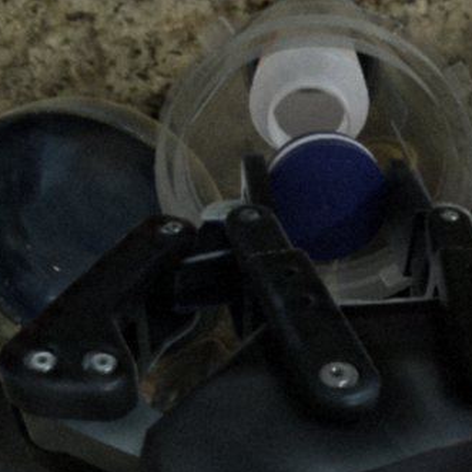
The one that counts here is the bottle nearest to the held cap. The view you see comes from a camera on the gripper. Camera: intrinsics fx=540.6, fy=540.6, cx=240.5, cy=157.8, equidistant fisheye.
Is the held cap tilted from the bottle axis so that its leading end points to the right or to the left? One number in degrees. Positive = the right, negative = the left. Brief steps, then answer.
Leading end at (321, 189)
10 mm back along its center line: (326, 200)
If it were straight, that would be at (321, 205)
The difference has a component of 4.4 px to the right
At about 3.21 px/mm, that's 4.4 / 3.21 = 1.4 mm
Its rear end leans asin(1.4 / 10) = 8° that way, so its leading end points to the left
Final answer: -8
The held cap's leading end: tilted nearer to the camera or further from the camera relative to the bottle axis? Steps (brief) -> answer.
Leading end at (321, 189)
10 mm back along its center line: (326, 200)
If it were straight, that would be at (321, 205)
The difference has a component of 4.5 px nearer to the camera
At about 2.75 px/mm, that's 4.5 / 2.75 = 1.6 mm
Its rear end leans asin(1.6 / 10) = 9° that way, so its leading end points further from the camera
Final answer: further
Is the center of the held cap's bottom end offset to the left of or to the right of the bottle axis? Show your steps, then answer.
Leading end at (321, 189), bottle at (309, 124)
Gap along the axis ≈ 36.1 mm
Pushed straight on, it lands at (319, 143)
Its miss has a component of 9.8 px to the right
Scale that way ≈ 2.6 px/mm
Offset = 9.8 / 2.6 = 3.8 mm
Final answer: right
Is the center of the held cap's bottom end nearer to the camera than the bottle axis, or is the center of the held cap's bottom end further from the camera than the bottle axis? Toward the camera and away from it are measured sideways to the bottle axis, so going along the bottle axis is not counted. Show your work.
Leading end at (321, 189), bottle at (309, 124)
Gap along the axis ≈ 36.1 mm
Pushed straight on, it lands at (319, 143)
Its miss has a component of 19.0 px further from the camera
Scale that way ≈ 2.38 px/mm
Offset = 19.0 / 2.38 = 8.0 mm
Final answer: further
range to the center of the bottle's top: 20.6 cm
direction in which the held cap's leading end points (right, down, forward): [-0.01, -0.29, 0.96]
